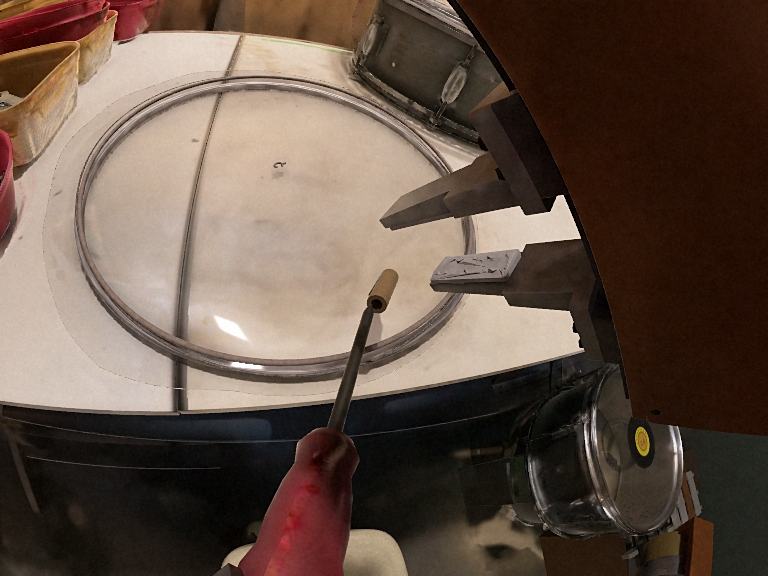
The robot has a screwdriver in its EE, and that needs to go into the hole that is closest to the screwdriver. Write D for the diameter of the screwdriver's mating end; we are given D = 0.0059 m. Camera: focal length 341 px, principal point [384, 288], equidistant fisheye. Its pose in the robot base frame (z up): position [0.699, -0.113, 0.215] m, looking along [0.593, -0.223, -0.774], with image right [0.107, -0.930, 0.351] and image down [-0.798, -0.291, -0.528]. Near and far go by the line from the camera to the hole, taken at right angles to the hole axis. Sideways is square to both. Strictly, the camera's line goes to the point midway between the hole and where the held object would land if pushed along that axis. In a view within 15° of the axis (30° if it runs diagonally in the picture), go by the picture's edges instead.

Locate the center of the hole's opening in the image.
[376, 304]
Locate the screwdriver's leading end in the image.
[370, 304]
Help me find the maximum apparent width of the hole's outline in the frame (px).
12 px
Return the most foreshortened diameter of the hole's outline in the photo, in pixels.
10 px
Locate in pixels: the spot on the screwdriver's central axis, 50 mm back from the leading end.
[353, 362]
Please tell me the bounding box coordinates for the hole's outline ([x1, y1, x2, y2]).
[371, 299, 382, 309]
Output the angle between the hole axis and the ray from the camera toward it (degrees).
31°
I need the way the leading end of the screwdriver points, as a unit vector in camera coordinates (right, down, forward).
[0.12, -0.49, 0.87]
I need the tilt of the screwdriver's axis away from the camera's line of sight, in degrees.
33°
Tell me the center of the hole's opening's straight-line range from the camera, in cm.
19.7 cm
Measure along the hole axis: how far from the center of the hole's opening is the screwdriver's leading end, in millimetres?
2.6 mm
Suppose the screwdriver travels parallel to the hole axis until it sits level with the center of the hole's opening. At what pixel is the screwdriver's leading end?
[372, 302]
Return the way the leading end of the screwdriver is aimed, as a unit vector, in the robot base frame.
[0.91, -0.17, -0.37]
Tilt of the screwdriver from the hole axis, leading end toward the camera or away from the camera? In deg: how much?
Toward, 1°
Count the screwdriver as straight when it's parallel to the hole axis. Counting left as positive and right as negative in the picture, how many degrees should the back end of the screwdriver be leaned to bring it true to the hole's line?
6°
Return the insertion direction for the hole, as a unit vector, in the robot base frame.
[0.88, -0.26, -0.38]
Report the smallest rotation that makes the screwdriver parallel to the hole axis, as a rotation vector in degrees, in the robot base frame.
[-2, 1, -5]
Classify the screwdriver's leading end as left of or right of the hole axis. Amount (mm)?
Left, 2.8 mm
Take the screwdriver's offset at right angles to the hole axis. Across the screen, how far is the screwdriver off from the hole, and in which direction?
2.8 mm to the left
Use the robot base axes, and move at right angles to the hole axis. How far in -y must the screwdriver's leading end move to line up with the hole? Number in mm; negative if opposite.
+2.8
